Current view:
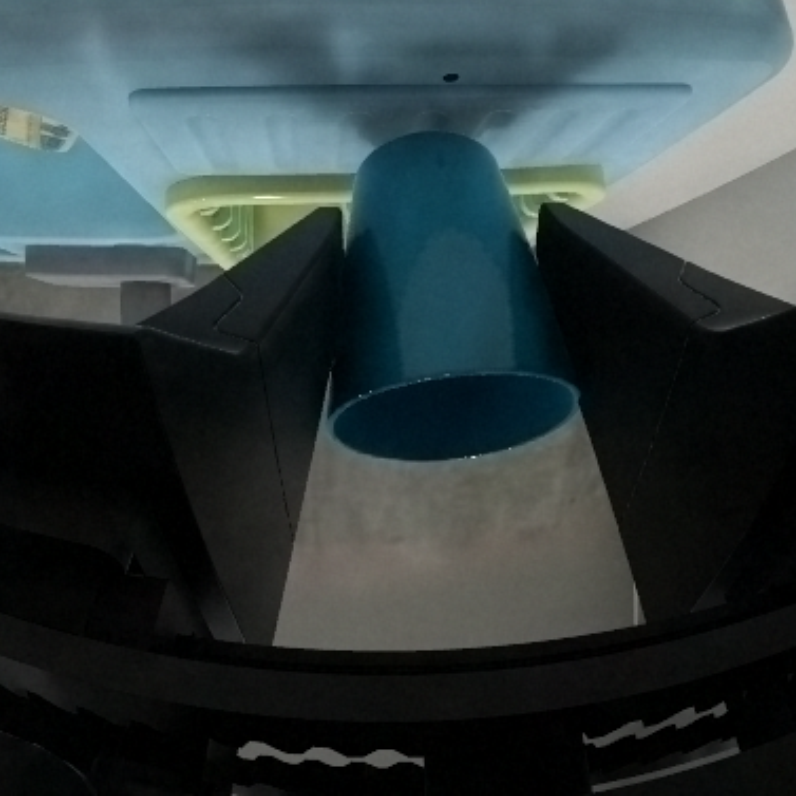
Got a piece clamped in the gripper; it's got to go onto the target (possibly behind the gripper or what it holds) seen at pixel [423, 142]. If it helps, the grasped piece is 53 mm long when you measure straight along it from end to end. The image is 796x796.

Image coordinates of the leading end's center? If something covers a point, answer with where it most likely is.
(427, 182)
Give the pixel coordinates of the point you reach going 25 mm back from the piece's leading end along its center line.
(439, 282)
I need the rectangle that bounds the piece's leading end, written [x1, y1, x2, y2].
[353, 128, 499, 228]
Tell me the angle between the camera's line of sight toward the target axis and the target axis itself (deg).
72
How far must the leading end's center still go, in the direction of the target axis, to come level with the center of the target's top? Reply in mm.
11.8 mm
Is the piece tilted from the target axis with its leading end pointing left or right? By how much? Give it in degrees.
1° left
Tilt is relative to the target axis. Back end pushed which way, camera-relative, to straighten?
Away from the camera.
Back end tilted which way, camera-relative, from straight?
Toward the camera.
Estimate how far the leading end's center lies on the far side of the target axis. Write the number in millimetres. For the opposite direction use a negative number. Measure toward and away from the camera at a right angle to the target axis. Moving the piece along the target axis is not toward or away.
-9.0
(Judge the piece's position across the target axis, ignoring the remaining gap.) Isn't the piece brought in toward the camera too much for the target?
Yes
